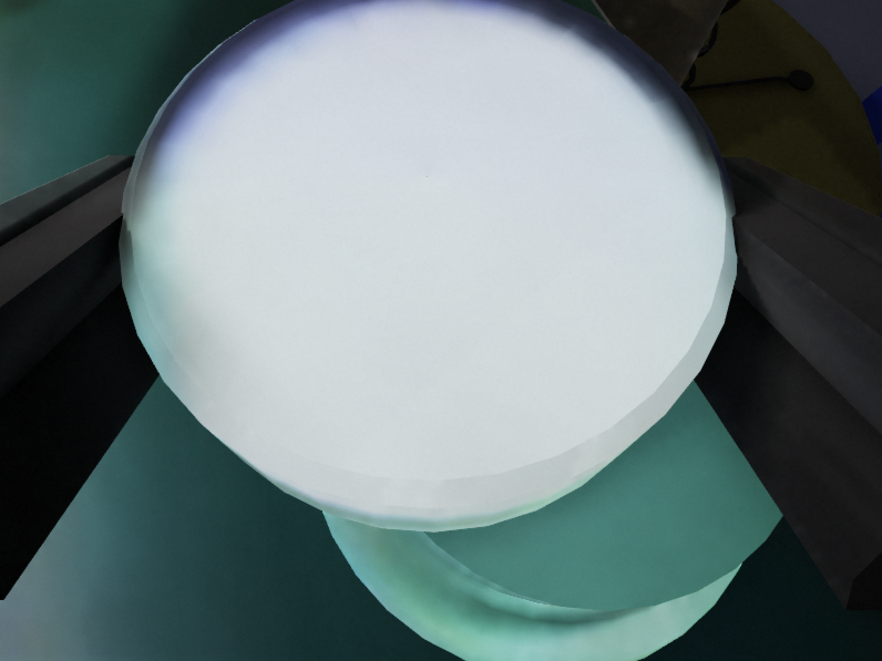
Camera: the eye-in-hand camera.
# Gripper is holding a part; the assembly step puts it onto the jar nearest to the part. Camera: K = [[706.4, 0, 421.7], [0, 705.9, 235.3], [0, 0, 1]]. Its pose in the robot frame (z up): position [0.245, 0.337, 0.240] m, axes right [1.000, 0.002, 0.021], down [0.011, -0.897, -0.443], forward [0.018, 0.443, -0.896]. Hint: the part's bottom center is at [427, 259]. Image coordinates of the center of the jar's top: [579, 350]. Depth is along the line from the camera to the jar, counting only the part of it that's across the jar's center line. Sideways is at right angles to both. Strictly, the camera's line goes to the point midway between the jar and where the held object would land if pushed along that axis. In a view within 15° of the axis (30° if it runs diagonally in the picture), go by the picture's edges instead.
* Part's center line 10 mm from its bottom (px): [427, 222]
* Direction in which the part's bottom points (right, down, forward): [0.01, 0.48, 0.88]
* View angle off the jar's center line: 21.7 deg
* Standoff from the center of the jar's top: 5.0 mm
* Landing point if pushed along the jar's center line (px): [426, 274]
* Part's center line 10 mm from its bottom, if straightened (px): [429, 225]
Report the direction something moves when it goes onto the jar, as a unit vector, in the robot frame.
[0.00, 0.00, -1.00]
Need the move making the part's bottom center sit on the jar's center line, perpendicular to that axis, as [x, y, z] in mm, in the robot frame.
[20.2, -10.7, 0.0]
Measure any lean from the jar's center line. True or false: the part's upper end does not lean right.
true
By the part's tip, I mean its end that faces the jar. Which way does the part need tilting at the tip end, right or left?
Left
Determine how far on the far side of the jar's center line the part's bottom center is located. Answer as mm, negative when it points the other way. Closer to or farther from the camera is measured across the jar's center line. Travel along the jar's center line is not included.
2.9
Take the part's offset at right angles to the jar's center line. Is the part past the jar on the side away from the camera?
Yes
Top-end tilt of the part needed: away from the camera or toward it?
The top end needs tilting 1.8° toward the camera.
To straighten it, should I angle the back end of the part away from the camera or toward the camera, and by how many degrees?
Toward the camera, 1.8 degrees
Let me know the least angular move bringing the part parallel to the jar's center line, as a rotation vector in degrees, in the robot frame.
[3, 2, 0]
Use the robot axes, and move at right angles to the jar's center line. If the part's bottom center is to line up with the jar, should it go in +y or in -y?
-y
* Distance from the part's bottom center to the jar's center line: 22.8 mm
